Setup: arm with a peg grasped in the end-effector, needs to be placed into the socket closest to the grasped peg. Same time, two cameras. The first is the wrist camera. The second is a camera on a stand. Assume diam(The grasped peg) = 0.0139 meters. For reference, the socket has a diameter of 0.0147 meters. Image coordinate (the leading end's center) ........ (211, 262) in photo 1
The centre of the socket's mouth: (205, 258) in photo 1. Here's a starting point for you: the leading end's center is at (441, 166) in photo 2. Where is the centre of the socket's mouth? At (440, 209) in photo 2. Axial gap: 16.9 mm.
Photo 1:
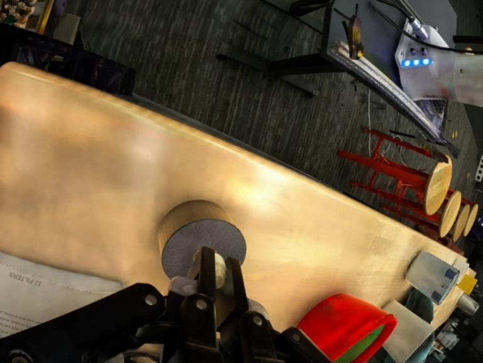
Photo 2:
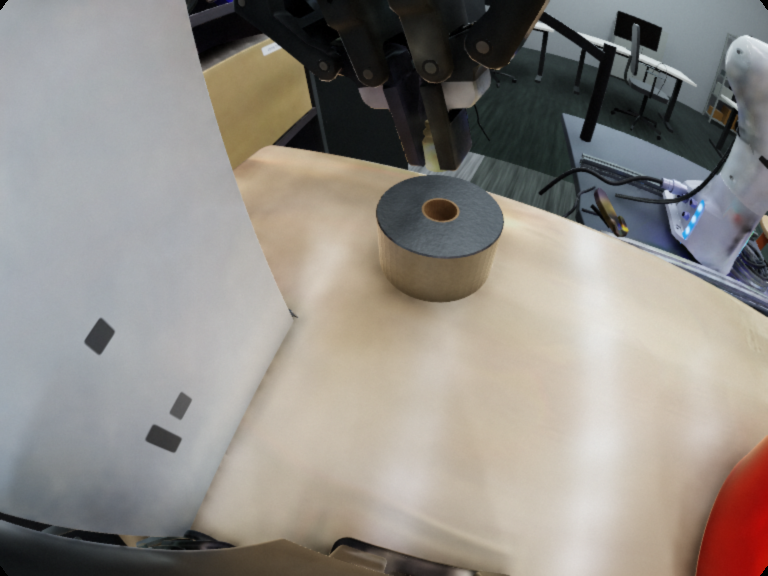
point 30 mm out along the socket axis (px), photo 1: (219, 289)
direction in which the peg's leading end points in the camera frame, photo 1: [-0.21, -0.17, 0.96]
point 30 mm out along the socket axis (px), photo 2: (445, 150)
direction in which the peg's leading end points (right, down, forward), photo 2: [0.19, 0.71, 0.67]
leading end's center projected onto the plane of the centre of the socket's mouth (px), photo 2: (438, 197)
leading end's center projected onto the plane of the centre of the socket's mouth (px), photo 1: (204, 246)

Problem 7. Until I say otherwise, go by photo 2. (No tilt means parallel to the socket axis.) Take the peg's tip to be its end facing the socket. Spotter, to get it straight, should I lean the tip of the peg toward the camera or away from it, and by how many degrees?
Away from the camera, 8°

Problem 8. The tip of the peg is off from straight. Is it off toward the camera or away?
toward

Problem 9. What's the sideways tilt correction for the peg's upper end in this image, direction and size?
Right, 10°

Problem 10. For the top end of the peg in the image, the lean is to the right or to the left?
left

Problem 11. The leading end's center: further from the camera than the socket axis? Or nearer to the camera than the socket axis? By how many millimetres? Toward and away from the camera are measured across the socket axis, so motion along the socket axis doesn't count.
9.1 mm further

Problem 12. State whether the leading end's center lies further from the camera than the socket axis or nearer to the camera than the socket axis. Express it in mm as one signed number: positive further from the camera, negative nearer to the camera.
+9.1

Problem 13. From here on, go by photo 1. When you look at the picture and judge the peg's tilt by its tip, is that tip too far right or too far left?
The tip is too far right.

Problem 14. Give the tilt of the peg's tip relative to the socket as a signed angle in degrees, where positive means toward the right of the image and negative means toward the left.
+6°

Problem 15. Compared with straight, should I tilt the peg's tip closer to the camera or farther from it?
Closer to the camera.

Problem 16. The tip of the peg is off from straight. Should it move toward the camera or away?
toward
